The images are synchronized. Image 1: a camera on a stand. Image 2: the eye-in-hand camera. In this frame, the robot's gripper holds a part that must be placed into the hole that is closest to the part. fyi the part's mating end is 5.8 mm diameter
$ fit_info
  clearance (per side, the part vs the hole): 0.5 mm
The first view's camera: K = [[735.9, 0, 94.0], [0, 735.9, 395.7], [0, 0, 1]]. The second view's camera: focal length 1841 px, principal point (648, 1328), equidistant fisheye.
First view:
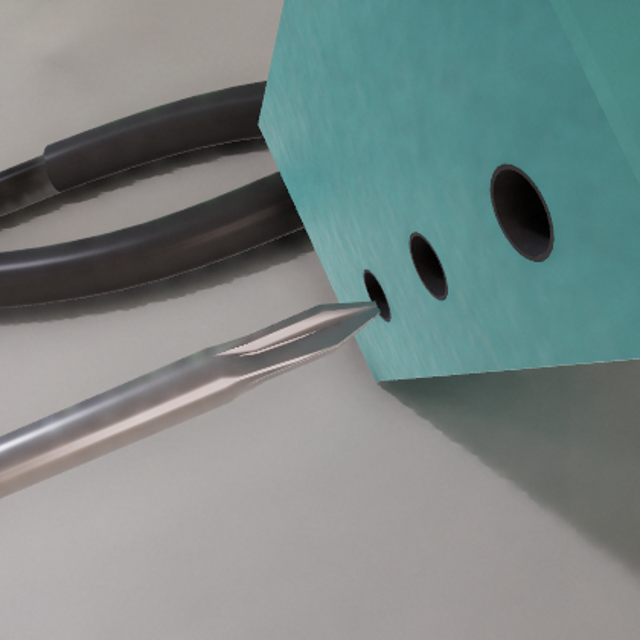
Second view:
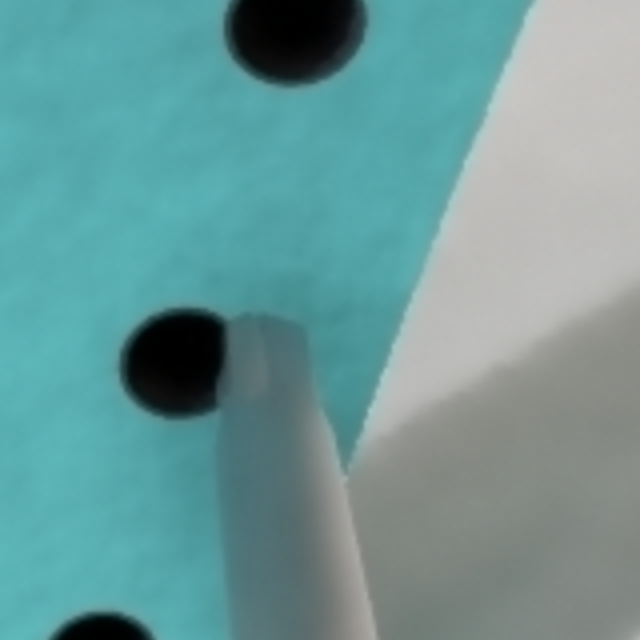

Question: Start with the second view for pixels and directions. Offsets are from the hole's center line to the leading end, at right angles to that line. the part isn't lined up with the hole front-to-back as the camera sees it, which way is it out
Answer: forward, toward the camera
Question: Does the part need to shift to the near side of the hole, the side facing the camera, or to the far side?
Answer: far
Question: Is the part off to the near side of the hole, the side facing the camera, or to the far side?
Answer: near
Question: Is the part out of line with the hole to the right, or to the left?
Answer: right
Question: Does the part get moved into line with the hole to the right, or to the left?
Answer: left
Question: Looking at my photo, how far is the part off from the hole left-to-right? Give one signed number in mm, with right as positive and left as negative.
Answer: +4.3 mm
